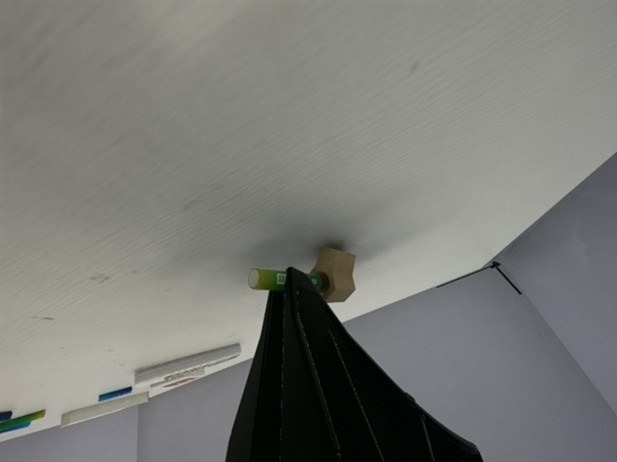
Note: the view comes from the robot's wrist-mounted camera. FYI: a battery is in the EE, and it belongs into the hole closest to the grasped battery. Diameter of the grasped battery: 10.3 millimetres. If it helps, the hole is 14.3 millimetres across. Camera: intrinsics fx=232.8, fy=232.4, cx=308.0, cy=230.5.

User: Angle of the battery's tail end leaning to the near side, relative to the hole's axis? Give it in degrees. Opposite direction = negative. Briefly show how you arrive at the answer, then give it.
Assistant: Leading end at [316, 282]
30 mm back along its center line: [277, 280]
If it were straight, that would be at [281, 280]
The difference has a component of 3.6 px to the far side
At about 1.42 px/mm, that's 3.6 / 1.42 = 2.5 mm
Its tail end leans asin(2.5 / 30) = 5° that way, so its leading end points to the near side
Answer: -5
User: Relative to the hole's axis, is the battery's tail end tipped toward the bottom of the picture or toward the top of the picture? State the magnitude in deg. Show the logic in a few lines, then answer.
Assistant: Leading end at [316, 282]
30 mm back along its center line: [277, 280]
If it were straight, that would be at [281, 280]
The difference has a component of 0.3 px toward the top of the picture
At about 2.05 px/mm, that's 0.3 / 2.05 = 0.1 mm
Its tail end leans asin(0.1 / 30) = 0° that way
Answer: 0 degrees
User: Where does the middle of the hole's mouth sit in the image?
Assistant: [319, 282]
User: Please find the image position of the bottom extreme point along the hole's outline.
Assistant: [319, 295]
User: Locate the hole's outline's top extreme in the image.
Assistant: [320, 271]
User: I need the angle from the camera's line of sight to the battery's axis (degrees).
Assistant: 41 degrees
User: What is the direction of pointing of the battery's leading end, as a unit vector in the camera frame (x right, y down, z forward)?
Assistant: [0.68, 0.20, 0.70]
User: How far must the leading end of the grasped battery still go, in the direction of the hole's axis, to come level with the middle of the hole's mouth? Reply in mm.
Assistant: 3.4 mm
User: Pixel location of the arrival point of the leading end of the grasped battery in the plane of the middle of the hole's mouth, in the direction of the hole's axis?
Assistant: [320, 282]
